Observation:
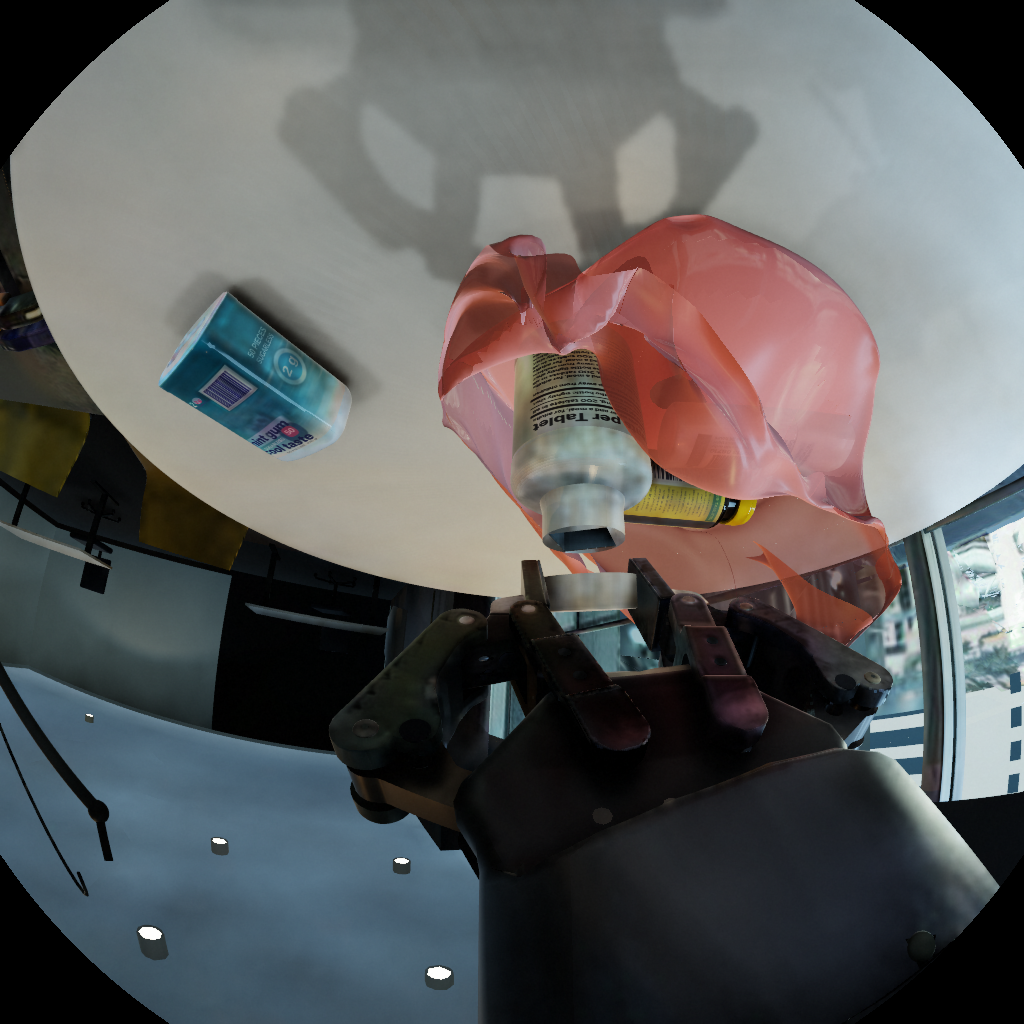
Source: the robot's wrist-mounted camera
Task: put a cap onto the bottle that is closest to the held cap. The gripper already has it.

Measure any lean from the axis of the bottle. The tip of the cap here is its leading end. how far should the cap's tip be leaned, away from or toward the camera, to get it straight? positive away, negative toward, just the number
+10°
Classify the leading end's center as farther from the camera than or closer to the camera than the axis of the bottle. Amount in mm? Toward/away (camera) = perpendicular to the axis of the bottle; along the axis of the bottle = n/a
farther, 12.8 mm
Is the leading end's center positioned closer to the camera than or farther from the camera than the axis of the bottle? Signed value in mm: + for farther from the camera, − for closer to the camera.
12.8
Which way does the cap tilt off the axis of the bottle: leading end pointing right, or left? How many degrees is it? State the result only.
left, 1°
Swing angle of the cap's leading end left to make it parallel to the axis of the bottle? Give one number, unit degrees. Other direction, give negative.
-1
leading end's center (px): (586, 577)
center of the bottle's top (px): (584, 540)
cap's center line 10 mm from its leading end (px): (587, 603)
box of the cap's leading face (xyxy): [536, 572, 636, 582]
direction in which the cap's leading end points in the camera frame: [-0.01, -0.97, 0.24]
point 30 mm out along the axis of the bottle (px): (585, 621)
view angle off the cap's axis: 85°
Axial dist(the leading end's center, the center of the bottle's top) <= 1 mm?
no
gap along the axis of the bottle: 11.0 mm
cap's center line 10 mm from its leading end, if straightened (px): (586, 603)
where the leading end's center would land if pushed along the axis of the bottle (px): (585, 551)
